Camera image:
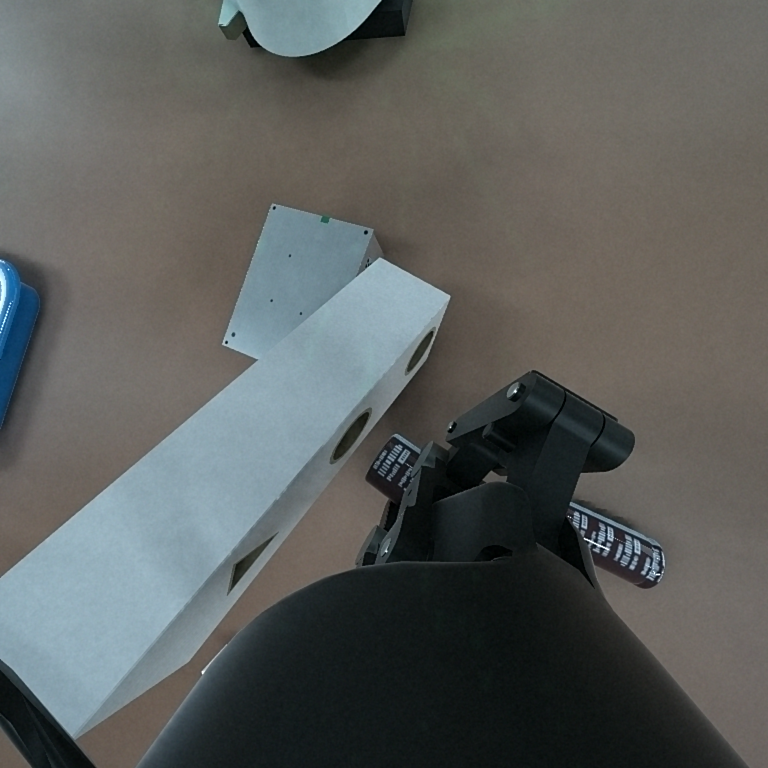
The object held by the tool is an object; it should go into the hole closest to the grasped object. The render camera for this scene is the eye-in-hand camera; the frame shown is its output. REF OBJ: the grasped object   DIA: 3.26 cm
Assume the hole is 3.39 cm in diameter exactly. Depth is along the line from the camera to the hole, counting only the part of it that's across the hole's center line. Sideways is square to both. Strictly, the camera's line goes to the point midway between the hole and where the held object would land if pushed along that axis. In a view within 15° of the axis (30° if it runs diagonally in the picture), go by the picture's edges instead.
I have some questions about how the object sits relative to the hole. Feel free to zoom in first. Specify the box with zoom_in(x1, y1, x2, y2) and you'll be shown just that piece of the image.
zoom_in(290, 390, 400, 500)
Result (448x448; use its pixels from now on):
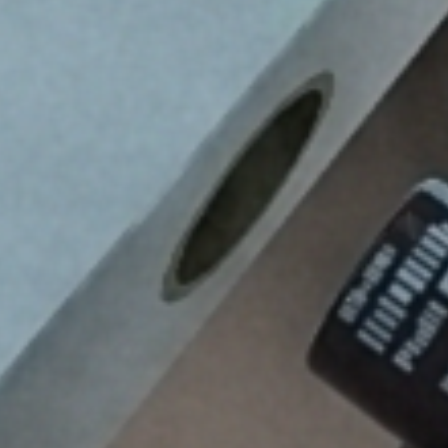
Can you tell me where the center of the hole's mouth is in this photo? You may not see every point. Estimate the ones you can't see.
(252, 186)
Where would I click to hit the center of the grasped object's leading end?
(367, 269)
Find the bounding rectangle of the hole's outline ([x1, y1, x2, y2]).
[175, 88, 322, 285]
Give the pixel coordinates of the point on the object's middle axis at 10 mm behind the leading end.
(424, 310)
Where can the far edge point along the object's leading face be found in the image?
(376, 275)
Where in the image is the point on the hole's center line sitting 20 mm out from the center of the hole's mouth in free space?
(364, 268)
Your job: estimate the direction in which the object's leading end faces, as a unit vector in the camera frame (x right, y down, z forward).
[-0.82, -0.53, 0.23]
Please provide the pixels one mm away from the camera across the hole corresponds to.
1.4
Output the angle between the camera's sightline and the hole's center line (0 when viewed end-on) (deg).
78
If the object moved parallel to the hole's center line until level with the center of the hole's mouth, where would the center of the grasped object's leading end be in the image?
(256, 188)
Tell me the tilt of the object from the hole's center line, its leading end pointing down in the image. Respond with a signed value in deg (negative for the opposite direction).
0
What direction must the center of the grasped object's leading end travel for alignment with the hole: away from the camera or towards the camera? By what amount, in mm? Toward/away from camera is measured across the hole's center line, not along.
Unclear from this view: somewhere between 10 mm towards and 2 mm away. I'd look again from closer, or from another side.
